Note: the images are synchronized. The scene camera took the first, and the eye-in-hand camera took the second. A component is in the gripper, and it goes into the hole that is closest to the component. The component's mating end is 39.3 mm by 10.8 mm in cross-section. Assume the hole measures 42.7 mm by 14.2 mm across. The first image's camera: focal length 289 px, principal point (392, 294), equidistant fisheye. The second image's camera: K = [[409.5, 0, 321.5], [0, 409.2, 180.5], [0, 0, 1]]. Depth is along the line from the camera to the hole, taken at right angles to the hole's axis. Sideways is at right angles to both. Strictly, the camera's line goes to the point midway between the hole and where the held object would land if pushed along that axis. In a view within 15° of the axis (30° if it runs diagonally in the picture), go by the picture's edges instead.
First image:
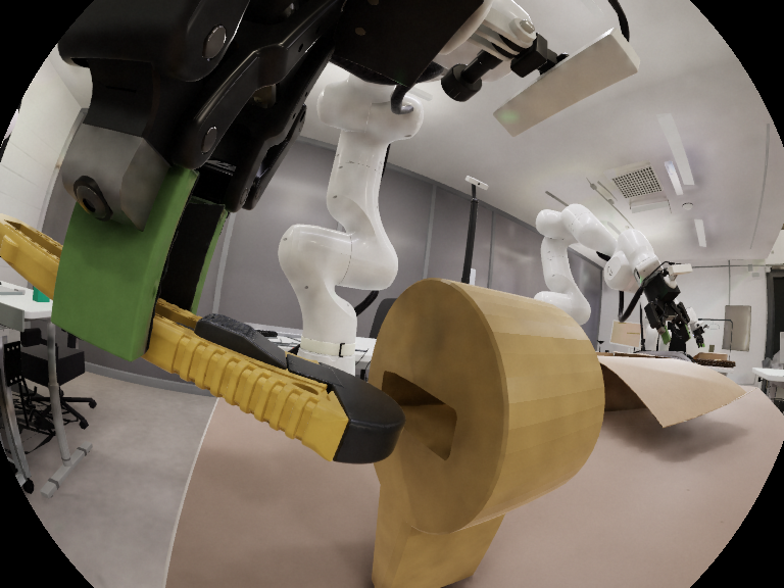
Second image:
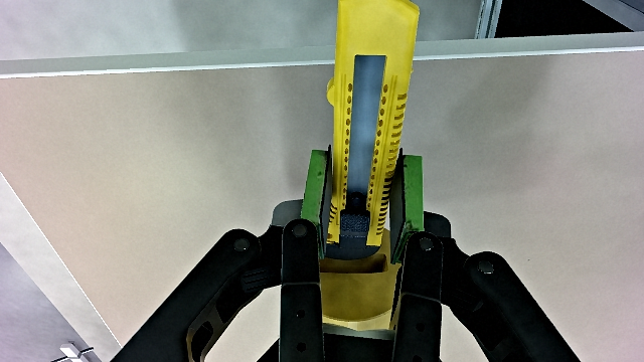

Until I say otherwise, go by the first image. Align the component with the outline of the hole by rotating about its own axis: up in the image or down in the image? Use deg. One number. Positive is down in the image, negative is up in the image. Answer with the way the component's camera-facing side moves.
-4
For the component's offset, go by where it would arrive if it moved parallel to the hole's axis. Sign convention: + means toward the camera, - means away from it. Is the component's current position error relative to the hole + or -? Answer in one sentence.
The error is +.
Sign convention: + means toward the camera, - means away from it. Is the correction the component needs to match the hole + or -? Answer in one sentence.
The correction is -.
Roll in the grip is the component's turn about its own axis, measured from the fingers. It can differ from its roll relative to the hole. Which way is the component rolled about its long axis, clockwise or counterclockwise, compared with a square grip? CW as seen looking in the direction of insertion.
Counterclockwise
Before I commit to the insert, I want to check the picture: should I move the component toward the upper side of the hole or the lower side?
Move it toward the upper side in the picture.
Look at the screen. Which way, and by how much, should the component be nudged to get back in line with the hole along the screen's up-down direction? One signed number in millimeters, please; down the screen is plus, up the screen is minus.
-3.0 mm
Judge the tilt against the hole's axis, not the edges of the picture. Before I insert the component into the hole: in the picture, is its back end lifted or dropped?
Lifted
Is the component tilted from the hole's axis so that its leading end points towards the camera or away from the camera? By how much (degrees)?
Away, 5 deg
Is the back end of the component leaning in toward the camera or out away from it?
toward
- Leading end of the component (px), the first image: (392, 418)
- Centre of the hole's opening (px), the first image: (409, 407)
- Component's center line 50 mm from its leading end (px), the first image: (196, 354)
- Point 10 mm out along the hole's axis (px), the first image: (376, 407)
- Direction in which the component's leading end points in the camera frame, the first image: [0.85, 0.38, 0.36]
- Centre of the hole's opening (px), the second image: (349, 263)
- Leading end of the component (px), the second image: (342, 253)
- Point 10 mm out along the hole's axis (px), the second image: (349, 251)
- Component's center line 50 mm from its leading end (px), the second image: (344, 203)
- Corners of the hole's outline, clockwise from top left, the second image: (311, 253), (385, 253), (388, 273), (311, 273)
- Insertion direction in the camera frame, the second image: [0.02, 0.77, 0.63]
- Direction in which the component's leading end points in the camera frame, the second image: [0.03, 0.60, 0.80]
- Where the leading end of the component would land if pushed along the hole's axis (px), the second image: (342, 260)
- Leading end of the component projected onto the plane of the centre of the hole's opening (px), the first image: (414, 417)
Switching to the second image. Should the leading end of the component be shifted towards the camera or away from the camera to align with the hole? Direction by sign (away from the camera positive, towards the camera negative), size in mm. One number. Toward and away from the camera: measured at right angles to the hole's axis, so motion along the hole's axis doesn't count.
-1.5
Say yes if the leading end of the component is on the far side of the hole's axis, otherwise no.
Yes
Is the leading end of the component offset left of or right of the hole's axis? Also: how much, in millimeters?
Left, 3.8 mm
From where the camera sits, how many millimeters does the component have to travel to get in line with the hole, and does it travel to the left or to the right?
3.8 mm, to the right
